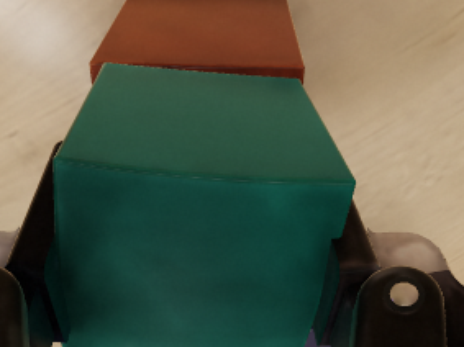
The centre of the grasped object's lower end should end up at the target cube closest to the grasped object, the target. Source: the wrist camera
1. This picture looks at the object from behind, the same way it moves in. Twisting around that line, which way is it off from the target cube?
Clockwise.
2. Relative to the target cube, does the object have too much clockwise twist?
Yes.
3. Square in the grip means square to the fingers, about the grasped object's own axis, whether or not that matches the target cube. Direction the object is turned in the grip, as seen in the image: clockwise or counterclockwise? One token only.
clockwise
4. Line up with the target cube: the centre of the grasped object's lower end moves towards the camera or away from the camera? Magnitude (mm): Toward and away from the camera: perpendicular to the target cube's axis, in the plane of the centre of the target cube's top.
Away, 3 mm
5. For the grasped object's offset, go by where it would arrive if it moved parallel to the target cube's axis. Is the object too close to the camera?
Yes.
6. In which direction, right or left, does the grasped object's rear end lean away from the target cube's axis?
Right
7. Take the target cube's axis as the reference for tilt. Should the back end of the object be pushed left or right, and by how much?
Left, 3.3°
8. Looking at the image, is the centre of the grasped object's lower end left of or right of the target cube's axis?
Left
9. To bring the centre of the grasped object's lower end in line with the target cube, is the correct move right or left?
Right
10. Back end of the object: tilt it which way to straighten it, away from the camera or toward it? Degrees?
Away from the camera, 9.4°
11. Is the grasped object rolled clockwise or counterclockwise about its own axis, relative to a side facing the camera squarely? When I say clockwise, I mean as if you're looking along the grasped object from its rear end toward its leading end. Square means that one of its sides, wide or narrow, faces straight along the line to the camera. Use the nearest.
Clockwise
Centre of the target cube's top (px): (196, 153)
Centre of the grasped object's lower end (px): (193, 157)
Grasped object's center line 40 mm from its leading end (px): (190, 268)
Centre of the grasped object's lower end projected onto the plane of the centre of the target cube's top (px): (195, 144)
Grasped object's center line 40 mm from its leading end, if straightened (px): (173, 291)
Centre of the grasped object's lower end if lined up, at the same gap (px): (194, 166)
